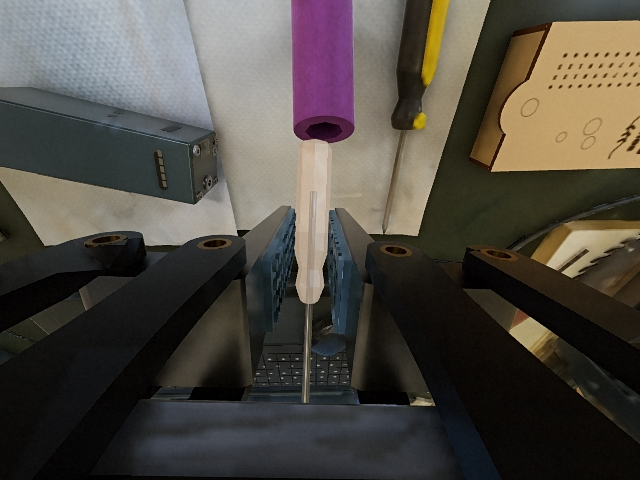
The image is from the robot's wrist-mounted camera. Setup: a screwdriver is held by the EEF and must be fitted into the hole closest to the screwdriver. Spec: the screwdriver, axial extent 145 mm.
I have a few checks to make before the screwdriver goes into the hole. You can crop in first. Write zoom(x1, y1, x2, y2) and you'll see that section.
zoom(240, 70, 420, 250)
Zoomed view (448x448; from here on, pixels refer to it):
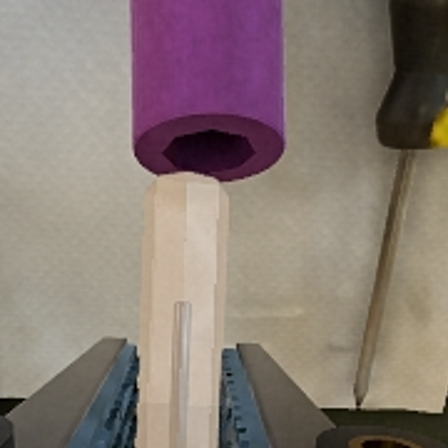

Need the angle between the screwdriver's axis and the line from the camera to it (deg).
67 degrees

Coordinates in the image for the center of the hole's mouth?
(209, 153)

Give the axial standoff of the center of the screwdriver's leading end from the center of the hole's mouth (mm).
7.5 mm

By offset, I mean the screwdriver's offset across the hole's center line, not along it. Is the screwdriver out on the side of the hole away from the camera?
No

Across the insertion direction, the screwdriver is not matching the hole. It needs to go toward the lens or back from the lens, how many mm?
Back from the lens, 2.7 mm.

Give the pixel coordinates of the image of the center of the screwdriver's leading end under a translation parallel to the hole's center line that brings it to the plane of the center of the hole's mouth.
(186, 147)

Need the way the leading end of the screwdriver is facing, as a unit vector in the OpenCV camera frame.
[0.04, -1.00, 0.01]

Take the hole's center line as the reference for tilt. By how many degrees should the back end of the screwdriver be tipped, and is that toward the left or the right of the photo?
3°, toward the right.

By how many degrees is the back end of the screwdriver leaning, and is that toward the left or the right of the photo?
3°, toward the left.

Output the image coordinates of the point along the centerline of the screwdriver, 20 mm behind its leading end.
(183, 292)

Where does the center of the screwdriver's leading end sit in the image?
(187, 186)
